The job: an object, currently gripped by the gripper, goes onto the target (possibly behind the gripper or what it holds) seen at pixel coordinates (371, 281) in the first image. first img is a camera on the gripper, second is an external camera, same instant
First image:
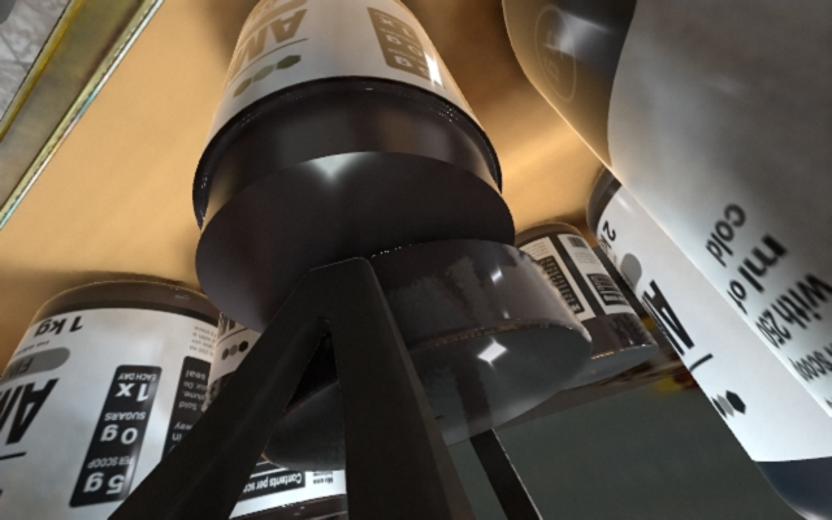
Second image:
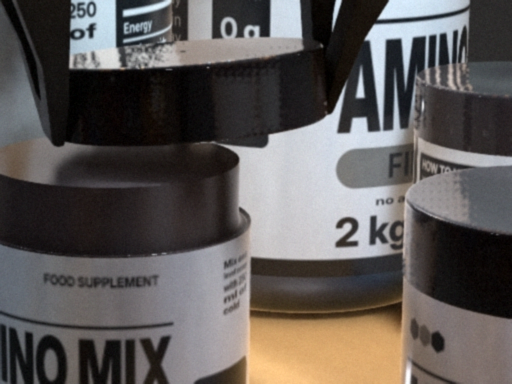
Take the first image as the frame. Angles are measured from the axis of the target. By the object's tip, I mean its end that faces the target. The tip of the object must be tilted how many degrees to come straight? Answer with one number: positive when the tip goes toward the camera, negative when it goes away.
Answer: +5°

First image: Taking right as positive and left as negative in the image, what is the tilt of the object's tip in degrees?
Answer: -4°

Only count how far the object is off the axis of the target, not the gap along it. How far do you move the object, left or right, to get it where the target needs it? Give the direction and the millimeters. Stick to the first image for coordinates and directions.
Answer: 10.0 mm left

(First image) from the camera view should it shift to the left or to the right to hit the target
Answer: to the left

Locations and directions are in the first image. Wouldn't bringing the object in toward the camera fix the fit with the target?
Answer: Yes

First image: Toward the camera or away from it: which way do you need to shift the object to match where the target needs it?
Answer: Toward

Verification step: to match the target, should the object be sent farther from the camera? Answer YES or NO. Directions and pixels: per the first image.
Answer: NO
